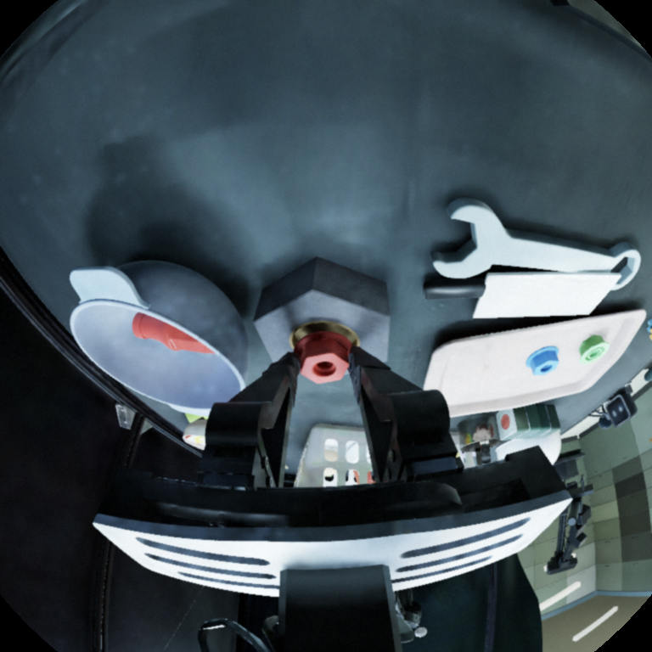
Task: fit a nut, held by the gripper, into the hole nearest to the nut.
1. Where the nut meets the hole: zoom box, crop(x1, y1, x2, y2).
crop(270, 290, 380, 400)
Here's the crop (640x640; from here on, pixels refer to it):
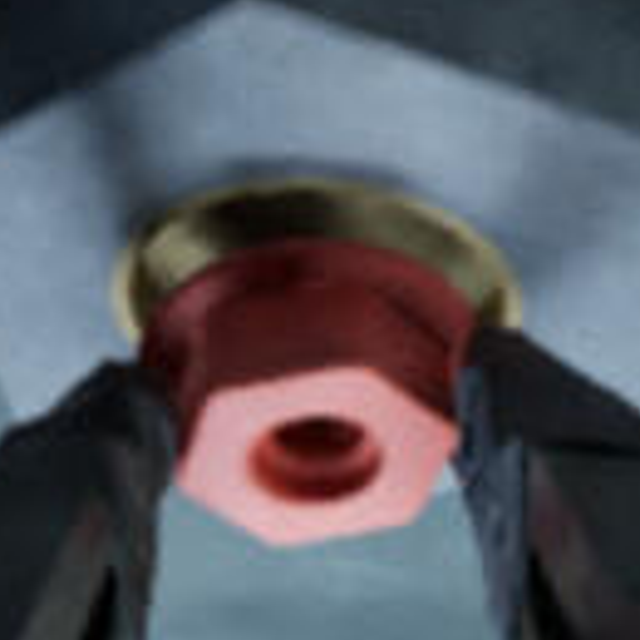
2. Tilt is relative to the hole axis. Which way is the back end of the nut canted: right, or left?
It's canted right.
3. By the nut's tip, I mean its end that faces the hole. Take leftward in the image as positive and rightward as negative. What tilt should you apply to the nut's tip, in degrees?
-6°
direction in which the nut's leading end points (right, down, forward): [-0.05, -0.67, 0.74]
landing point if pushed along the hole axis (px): [314, 313]
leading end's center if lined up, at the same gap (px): [312, 360]
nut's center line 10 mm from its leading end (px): [315, 439]
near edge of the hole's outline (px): [325, 191]
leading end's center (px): [310, 361]
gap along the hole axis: 5.8 mm
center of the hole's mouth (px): [316, 312]
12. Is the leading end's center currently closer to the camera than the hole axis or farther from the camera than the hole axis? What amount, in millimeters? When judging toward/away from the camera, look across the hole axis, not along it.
farther, 0.2 mm
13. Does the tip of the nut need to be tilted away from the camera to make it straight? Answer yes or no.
no
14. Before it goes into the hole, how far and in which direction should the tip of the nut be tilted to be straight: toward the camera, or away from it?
9° toward the camera
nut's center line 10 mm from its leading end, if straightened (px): [303, 449]
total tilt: 11°
